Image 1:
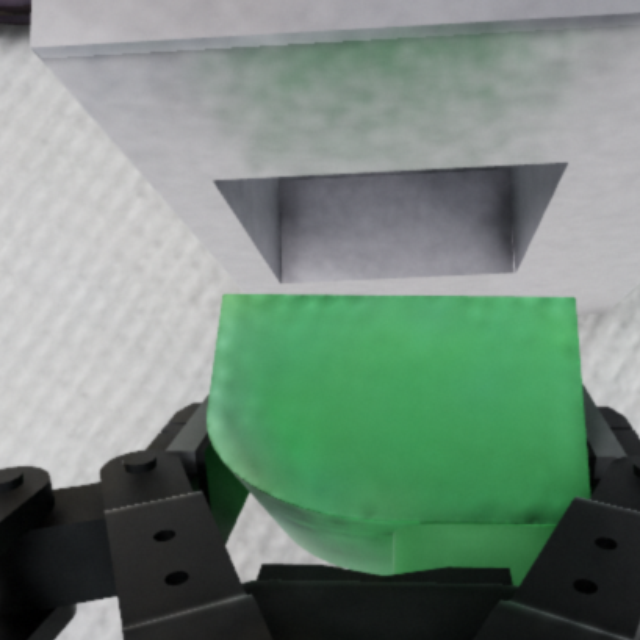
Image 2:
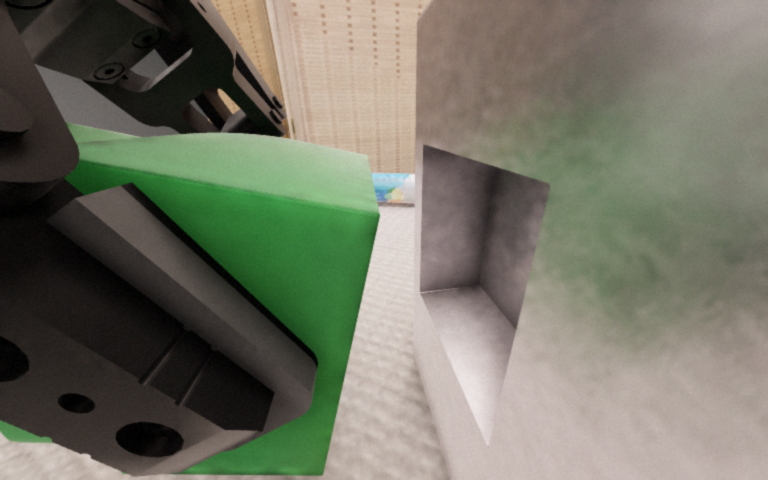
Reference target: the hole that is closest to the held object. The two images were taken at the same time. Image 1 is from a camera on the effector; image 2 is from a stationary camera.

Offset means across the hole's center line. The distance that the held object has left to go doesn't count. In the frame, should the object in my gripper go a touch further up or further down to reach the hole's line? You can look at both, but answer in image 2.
up
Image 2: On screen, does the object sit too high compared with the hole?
No
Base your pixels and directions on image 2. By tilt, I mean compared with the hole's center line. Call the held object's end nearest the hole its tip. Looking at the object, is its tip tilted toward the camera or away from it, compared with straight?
away
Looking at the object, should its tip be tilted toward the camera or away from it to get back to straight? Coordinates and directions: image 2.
toward
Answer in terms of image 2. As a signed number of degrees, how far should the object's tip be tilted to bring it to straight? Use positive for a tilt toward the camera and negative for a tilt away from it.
+5°
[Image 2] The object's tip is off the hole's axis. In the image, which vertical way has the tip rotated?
Down
